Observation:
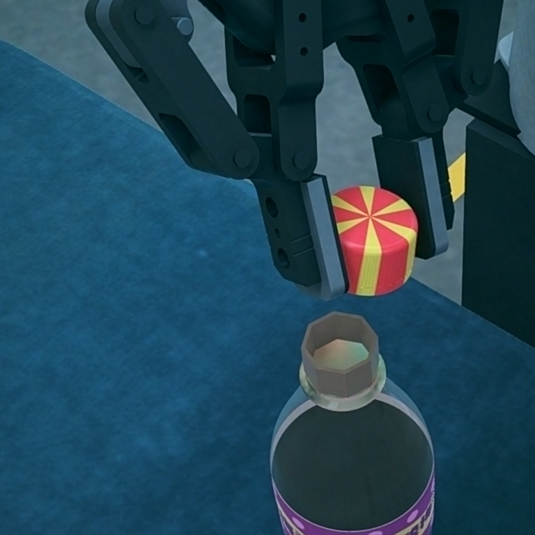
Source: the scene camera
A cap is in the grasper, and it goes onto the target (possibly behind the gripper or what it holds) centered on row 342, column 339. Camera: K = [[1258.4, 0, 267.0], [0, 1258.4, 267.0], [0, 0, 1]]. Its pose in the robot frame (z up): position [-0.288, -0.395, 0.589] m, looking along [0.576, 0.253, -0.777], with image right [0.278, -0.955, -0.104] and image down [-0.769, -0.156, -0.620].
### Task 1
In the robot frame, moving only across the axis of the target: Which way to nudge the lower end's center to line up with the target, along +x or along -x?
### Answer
-x
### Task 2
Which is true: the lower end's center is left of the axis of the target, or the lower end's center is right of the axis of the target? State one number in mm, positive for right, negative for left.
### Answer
9.5
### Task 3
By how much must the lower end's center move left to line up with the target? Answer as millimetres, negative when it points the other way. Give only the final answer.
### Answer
9.5
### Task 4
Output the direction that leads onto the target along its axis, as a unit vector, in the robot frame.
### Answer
[0.00, 0.00, -1.00]
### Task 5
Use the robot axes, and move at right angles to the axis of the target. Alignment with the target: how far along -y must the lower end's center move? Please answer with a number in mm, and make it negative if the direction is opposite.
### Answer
-9.6
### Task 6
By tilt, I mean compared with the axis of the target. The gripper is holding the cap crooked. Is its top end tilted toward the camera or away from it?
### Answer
away
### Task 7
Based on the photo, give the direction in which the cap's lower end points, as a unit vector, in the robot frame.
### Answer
[-0.15, 0.16, -0.98]
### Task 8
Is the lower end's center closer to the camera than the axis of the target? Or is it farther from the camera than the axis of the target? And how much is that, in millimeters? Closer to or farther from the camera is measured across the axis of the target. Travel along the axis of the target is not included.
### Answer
closer, 1.7 mm
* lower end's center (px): [361, 258]
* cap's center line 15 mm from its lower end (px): [368, 223]
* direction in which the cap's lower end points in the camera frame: [-0.09, 0.70, 0.71]
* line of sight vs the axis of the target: 35 degrees
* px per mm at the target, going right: 3.0
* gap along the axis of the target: 45.8 mm
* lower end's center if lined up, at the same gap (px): [330, 257]
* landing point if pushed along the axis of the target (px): [367, 343]
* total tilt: 12 degrees
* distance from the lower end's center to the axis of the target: 9.7 mm
